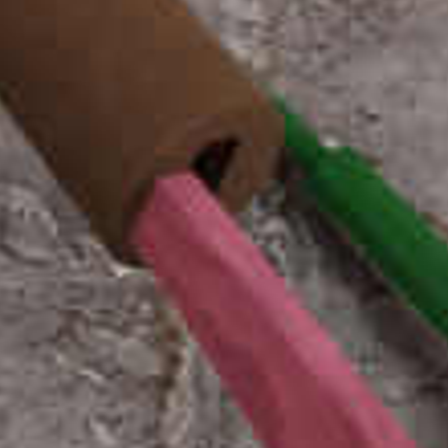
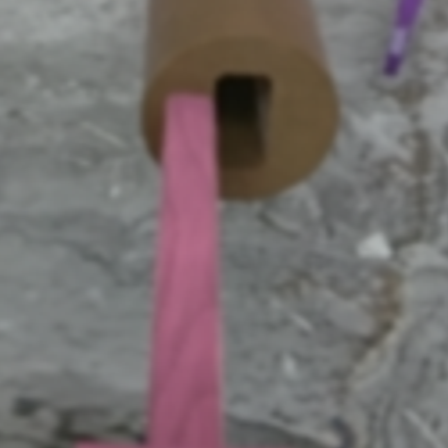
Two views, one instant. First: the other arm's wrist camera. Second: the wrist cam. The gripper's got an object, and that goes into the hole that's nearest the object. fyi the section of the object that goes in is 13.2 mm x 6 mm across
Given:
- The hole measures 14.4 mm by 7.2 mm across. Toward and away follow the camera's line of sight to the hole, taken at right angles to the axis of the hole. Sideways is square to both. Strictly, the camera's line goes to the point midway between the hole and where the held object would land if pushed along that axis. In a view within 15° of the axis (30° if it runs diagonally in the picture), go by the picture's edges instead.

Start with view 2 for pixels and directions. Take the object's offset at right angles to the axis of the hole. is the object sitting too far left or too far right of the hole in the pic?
too far left

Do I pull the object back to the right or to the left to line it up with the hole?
right
